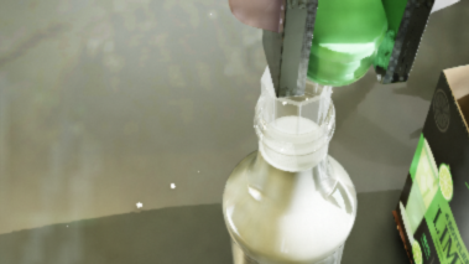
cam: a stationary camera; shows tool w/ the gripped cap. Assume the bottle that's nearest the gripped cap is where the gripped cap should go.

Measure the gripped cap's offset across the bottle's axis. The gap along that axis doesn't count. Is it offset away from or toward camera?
Away

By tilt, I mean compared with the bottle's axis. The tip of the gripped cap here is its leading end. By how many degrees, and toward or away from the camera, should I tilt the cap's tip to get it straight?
12 degrees, toward the camera.

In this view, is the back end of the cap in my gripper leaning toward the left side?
No

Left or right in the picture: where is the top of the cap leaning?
Right

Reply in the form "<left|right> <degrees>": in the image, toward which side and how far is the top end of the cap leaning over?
right 6

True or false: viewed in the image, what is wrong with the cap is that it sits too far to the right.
True

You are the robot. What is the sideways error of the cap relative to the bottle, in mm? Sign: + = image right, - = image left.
+8.5 mm
